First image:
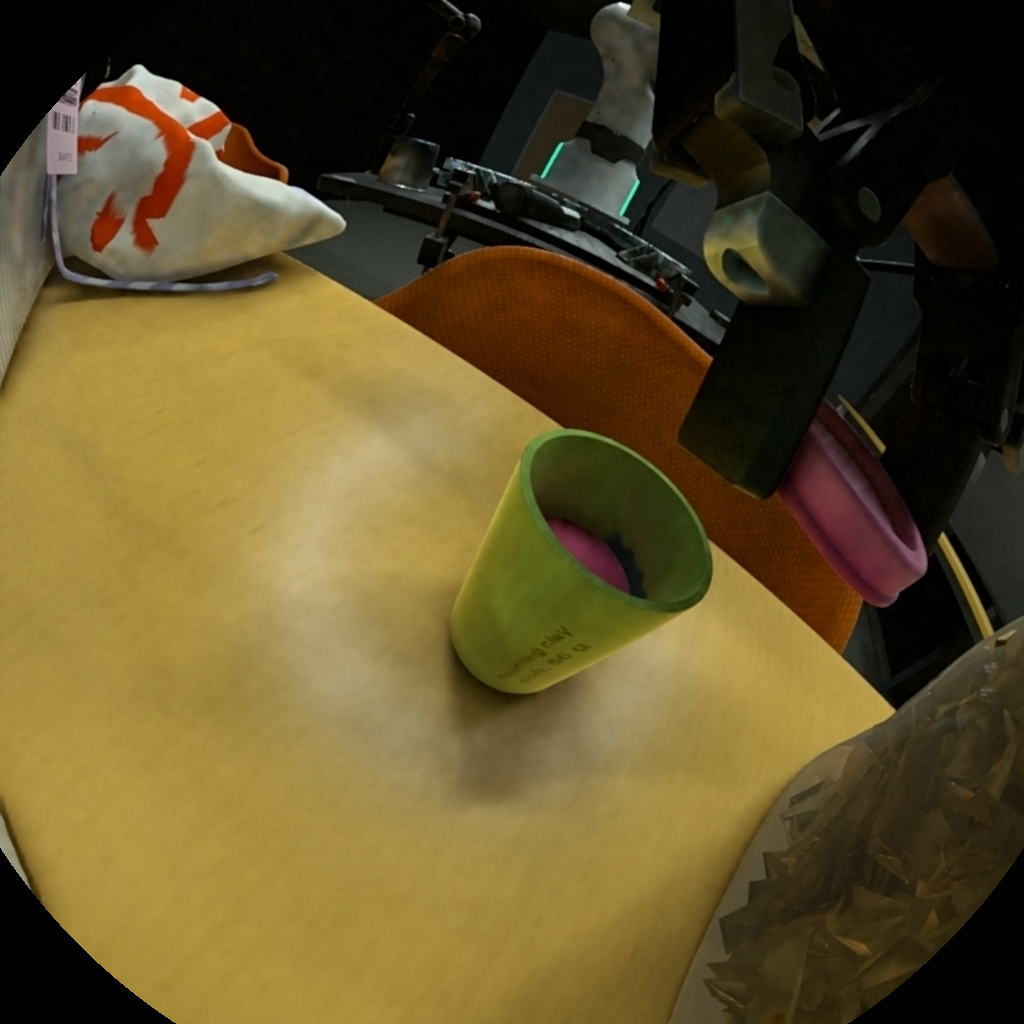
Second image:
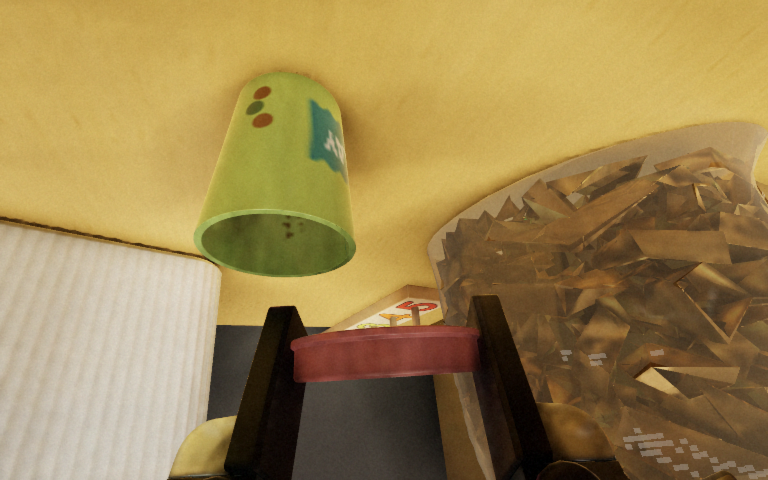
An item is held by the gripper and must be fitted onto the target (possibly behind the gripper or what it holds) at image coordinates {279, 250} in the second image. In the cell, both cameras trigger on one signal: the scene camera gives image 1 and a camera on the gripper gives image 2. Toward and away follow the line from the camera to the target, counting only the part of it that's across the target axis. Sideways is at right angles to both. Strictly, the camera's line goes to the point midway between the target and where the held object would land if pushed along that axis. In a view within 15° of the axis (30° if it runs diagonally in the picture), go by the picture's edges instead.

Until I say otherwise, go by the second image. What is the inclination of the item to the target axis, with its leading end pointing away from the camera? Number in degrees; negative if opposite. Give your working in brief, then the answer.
Leading end at [385, 338]
10 mm back along its center line: [387, 378]
If it were straight, that would be at [388, 378]
The difference has a component of 0.6 px farther from the camera
At about 0.7 px/mm, that's 0.6 / 0.7 = 0.9 mm
Its back end leans asin(0.9 / 10) = 5° that way, so its leading end points closer to the camera
Answer: -5

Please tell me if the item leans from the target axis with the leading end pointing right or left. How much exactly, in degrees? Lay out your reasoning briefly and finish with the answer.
Leading end at [385, 338]
10 mm back along its center line: [387, 378]
If it were straight, that would be at [388, 378]
The difference has a component of 0.4 px right
At about 3.86 px/mm, that's 0.4 / 3.86 = 0.1 mm
Its back end leans asin(0.1 / 10) = 1° that way, so its leading end points left
Answer: 1 degree left

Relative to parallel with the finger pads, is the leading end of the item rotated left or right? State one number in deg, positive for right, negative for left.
-1
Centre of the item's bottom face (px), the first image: [826, 490]
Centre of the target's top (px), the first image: [627, 508]
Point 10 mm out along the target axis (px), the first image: [657, 472]
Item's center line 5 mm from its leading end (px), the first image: [844, 474]
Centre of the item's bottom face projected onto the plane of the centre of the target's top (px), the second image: [379, 249]
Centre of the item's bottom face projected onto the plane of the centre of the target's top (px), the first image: [736, 571]

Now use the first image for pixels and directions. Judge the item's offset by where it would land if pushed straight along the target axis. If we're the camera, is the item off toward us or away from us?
away from us

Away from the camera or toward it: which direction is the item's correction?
Toward the camera.
